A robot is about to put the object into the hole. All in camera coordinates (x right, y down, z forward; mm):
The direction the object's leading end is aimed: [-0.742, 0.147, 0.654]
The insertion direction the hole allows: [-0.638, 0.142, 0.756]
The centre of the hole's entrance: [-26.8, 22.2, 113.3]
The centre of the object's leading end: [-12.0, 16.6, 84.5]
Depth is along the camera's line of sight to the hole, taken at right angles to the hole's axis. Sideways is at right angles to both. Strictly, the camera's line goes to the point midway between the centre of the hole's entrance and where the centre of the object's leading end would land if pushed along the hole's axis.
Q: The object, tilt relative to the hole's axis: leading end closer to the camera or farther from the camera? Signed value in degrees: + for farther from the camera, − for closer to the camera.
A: -8
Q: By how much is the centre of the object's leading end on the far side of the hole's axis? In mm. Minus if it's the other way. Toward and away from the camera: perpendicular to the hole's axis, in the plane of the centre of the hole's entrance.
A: -7.3
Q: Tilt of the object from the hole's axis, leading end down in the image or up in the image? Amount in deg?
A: down, 1°
